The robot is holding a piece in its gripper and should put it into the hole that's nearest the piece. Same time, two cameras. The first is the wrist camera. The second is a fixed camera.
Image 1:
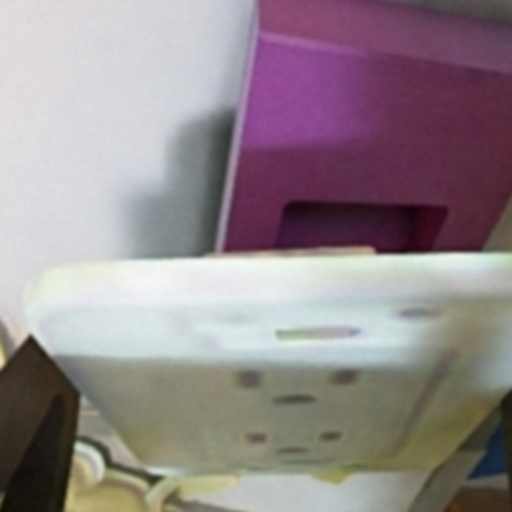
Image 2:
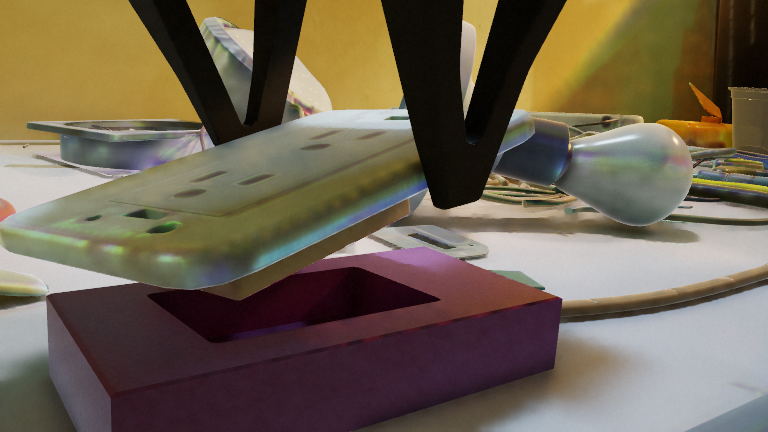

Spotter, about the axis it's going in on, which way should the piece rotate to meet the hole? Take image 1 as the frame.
Clockwise

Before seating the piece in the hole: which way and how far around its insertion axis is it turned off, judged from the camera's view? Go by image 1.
counterclockwise 11°

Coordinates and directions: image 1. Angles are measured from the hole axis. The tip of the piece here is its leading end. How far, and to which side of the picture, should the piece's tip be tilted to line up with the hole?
5° to the left

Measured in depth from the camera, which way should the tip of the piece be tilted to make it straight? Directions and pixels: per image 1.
Away from the camera

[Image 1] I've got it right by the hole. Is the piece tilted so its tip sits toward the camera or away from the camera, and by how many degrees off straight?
Tip toward the camera, 14°

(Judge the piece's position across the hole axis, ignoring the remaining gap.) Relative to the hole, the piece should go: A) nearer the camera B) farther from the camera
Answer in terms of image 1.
B

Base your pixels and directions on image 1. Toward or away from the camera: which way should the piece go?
Away from the camera

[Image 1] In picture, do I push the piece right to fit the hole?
Yes

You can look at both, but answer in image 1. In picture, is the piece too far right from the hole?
No
